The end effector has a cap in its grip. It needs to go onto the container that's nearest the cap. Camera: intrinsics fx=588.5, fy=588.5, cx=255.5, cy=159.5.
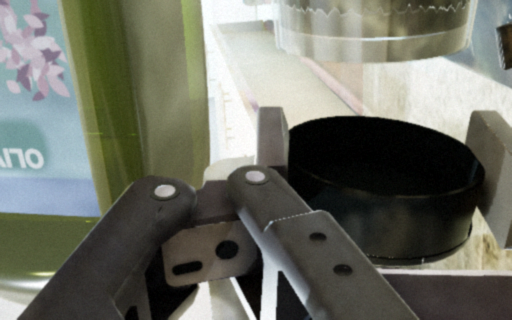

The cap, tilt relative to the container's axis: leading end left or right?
right
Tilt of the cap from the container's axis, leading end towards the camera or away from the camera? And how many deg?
towards, 1 deg
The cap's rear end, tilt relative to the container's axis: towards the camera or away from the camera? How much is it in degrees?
away, 1 deg
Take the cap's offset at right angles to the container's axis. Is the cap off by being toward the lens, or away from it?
Toward the lens, 3 mm.
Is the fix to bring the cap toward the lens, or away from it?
Away from the lens, 3 mm.
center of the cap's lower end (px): (379, 150)
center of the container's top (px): (370, 42)
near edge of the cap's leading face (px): (379, 196)
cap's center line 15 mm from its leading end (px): (372, 199)
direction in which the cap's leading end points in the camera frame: [0.05, -0.91, -0.42]
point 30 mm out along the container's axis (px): (368, 150)
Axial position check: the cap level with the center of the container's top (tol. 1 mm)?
no
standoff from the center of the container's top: 29 mm
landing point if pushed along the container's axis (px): (382, 44)
